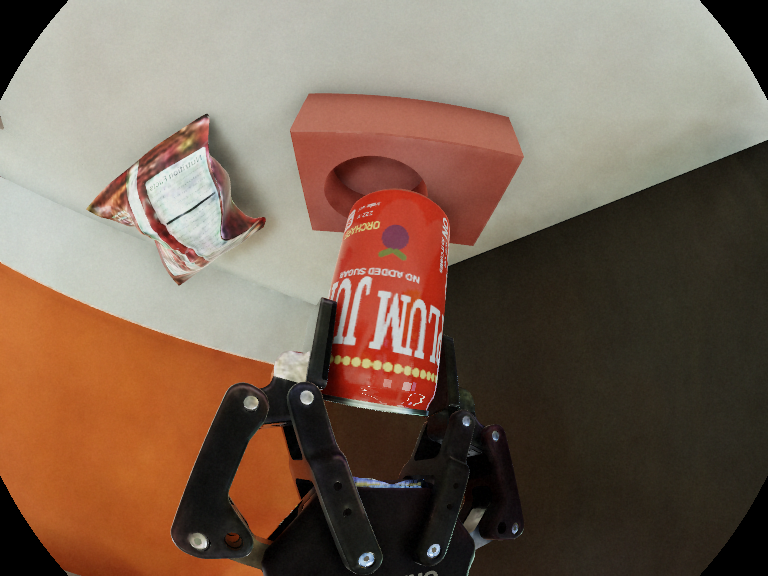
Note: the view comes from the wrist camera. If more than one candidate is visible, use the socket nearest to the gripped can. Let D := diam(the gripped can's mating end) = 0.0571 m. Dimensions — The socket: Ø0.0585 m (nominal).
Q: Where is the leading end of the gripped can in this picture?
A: (400, 216)

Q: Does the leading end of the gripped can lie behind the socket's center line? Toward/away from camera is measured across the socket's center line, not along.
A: yes

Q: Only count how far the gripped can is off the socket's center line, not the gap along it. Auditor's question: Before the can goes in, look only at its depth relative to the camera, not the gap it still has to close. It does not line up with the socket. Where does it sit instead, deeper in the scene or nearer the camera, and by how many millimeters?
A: Deeper in the scene, 8.6 mm

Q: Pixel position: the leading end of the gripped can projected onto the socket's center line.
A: (374, 204)

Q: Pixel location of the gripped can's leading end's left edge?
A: (358, 210)

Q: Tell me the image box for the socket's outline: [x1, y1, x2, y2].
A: [324, 155, 427, 225]

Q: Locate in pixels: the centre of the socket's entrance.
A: (375, 195)

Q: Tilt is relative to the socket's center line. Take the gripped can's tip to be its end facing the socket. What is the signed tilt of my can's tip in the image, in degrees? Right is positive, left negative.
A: 5°

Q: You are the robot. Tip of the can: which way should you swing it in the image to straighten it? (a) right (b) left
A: b

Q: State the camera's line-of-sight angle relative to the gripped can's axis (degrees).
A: 53 degrees

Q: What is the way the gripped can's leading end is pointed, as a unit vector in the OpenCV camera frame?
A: [0.15, -0.91, 0.39]

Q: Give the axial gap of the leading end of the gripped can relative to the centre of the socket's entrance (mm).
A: 7.1 mm

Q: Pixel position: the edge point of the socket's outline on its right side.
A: (426, 199)

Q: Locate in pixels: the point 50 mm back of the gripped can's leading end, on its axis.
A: (387, 297)

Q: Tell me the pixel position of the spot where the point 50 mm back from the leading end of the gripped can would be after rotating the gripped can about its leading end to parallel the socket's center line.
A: (395, 297)

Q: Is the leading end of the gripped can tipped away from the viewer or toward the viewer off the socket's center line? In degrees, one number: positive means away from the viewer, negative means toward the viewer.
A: -1
